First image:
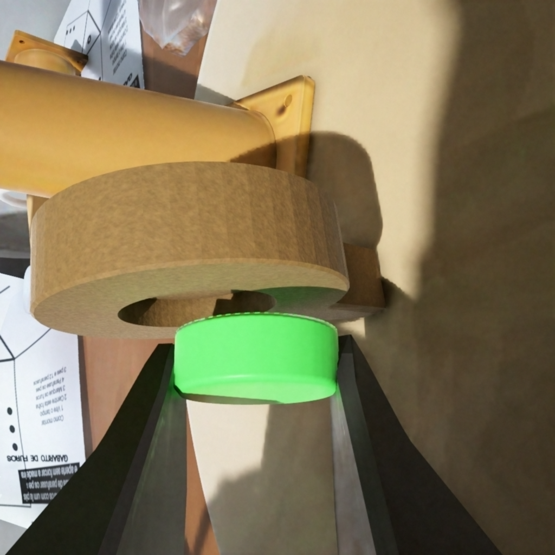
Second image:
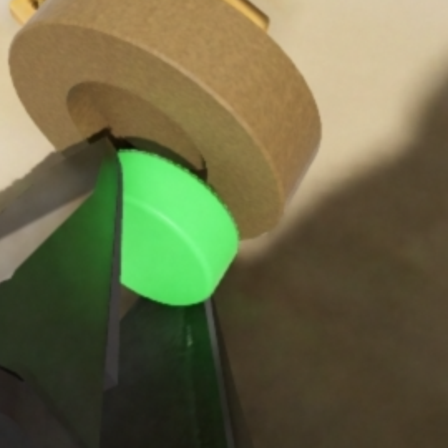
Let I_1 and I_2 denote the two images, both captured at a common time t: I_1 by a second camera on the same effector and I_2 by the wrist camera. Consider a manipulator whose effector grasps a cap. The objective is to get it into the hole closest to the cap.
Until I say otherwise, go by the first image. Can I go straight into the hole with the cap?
Not yet. Tilt the cap's rear end 6 degrees right and 5 degrees away from the camera, pivoting on its leading end. Shift the cap 0.0117 m left and 0.0067 m away from the camera. Then slide it straight in.
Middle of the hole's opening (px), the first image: (199, 310)
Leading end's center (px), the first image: (257, 336)
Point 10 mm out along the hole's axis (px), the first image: (202, 355)
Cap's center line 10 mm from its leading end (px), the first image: (257, 385)
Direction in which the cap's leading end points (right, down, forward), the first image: [-0.02, -0.93, 0.37]
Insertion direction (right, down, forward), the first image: [-0.12, -0.96, 0.27]
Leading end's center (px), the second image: (165, 209)
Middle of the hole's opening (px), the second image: (134, 139)
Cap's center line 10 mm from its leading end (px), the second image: (140, 245)
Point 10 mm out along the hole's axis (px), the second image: (109, 175)
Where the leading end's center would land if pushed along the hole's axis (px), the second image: (184, 179)
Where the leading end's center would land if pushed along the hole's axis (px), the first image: (252, 298)
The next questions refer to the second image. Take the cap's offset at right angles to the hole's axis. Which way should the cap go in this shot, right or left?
It should go left.
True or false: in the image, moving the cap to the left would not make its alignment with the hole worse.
True
